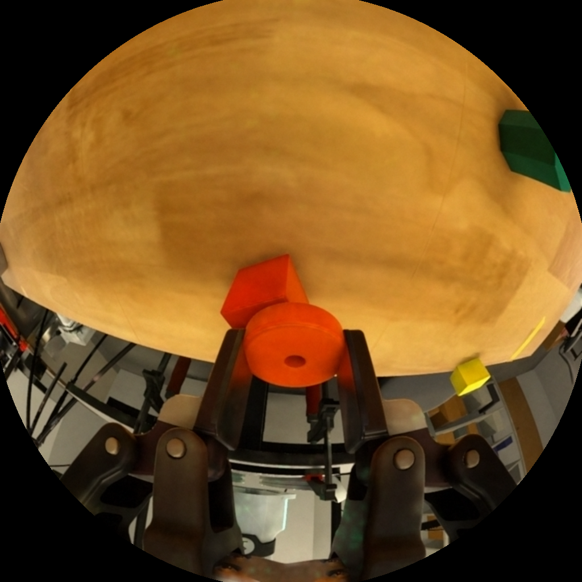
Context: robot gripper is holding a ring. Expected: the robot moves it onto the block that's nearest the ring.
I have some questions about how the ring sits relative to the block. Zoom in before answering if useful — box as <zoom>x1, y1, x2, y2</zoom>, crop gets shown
<zoom>130, 170, 410, 450</zoom>
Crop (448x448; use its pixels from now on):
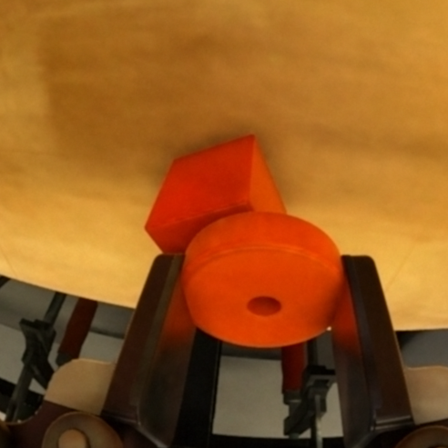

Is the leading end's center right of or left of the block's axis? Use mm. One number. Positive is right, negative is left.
10.7

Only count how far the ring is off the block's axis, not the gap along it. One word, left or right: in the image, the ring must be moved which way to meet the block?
left

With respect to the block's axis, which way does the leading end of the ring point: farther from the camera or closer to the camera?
Farther

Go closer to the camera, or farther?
Farther.

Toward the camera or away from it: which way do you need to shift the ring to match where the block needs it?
Away

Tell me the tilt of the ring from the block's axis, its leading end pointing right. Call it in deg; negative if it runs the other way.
0
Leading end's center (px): [263, 272]
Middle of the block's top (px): [220, 260]
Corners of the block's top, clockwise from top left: [140, 228], [247, 198], [291, 287], [201, 303]
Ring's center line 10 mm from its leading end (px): [261, 306]
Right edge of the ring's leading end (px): [339, 278]
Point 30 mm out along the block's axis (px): [203, 370]
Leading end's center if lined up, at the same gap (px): [217, 278]
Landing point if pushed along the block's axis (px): [263, 254]
